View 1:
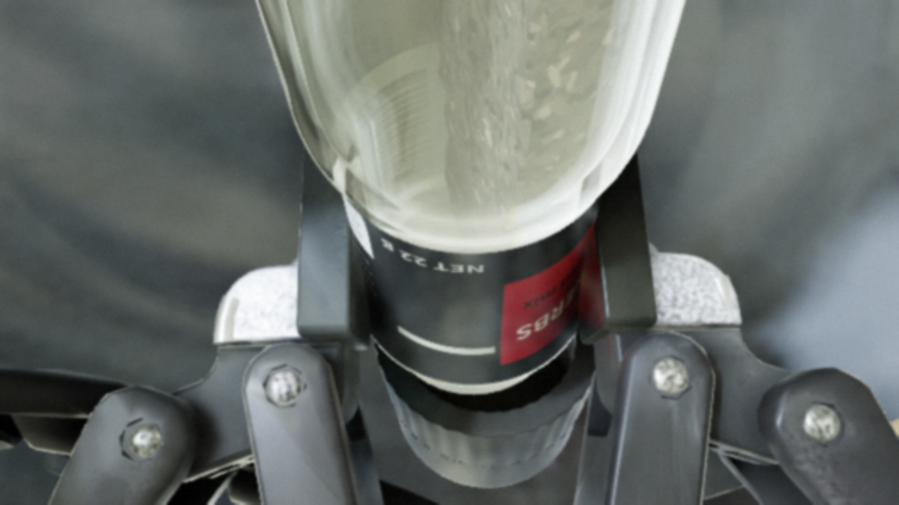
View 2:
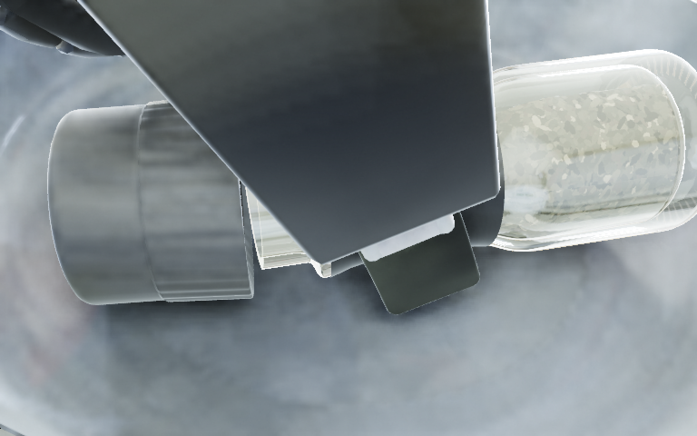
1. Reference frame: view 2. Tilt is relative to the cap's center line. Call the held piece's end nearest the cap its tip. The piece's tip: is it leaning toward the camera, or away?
away

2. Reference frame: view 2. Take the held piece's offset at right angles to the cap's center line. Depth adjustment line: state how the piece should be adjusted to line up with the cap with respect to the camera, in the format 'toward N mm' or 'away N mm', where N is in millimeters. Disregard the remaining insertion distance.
toward 4 mm

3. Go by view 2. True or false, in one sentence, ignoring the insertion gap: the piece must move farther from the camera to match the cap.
False, it must not move farther from the camera.

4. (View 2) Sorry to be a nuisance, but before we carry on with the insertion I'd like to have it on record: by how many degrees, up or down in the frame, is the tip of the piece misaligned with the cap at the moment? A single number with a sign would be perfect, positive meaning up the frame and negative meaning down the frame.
-4°

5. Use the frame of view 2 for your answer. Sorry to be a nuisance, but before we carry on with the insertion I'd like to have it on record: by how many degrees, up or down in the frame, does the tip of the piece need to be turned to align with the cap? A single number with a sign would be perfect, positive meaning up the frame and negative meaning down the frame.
+4°
